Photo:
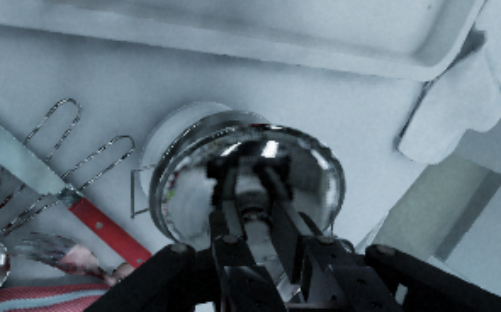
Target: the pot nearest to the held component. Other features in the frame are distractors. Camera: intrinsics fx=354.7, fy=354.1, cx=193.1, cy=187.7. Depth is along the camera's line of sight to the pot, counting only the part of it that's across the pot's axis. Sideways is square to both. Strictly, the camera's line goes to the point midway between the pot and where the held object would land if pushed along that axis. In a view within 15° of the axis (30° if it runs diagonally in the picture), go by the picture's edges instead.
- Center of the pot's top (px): [221, 184]
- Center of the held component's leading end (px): [248, 203]
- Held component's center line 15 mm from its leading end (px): [252, 225]
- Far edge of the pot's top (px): [255, 217]
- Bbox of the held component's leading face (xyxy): [155, 122, 344, 261]
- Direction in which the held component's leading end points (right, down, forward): [-0.01, -0.65, 0.76]
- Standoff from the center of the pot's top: 46 mm
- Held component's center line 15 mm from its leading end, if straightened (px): [266, 220]
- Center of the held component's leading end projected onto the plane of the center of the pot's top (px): [205, 163]
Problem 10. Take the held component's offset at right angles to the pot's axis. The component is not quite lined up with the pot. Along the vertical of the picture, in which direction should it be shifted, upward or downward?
Downward
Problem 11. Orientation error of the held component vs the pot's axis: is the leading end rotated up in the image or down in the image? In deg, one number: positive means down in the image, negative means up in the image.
-24
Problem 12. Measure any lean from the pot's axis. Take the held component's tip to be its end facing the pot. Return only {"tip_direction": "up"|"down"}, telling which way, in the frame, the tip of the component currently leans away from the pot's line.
{"tip_direction": "up"}
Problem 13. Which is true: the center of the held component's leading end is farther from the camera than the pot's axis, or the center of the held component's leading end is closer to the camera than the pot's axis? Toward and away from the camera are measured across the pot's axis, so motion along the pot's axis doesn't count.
Closer
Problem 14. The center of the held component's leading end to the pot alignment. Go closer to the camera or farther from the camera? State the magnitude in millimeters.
Farther, 23 mm
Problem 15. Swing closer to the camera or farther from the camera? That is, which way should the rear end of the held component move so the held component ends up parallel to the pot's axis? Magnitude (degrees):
Farther, 12 degrees
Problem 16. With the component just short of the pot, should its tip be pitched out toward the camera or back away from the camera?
Out toward the camera
